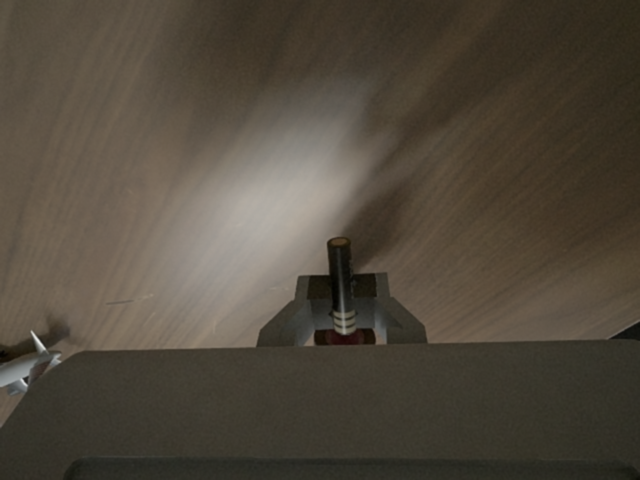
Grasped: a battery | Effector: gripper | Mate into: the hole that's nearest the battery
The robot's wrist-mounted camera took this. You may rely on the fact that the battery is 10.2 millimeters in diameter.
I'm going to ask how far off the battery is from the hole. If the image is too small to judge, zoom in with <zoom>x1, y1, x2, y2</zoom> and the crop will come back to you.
<zoom>270, 260, 410, 400</zoom>
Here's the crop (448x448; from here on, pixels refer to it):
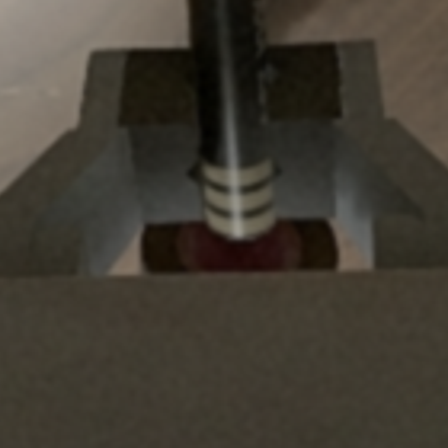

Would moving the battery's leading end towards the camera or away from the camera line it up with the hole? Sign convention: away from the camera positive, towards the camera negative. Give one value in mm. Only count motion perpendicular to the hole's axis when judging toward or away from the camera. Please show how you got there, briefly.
Leading end at (242, 224), hole at (239, 244)
Gap along the axis ≈ 7.9 mm
Pushed straight in, it lands at (240, 262)
Its miss has a component of 18.4 px towards the camera
Scale that way ≈ 5.18 px/mm
Offset = 18.4 / 5.18 = 3.6 mm
=> +3.6

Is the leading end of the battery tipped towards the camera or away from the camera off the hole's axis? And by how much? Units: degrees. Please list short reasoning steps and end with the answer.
If it were straight, the battery would be seen about 43° from end-on
It's seen about 53° from end-on
Its tail end leans 53 - 43 = 10° away from the camera, so its leading end points towards the camera
=> Towards, 10 degrees

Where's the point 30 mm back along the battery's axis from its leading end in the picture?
(228, 39)

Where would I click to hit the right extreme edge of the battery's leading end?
(278, 223)

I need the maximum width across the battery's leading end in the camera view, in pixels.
72 px

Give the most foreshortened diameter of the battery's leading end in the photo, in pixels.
44 px

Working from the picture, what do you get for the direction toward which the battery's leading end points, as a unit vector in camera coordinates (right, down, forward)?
[0.09, 0.90, 0.42]
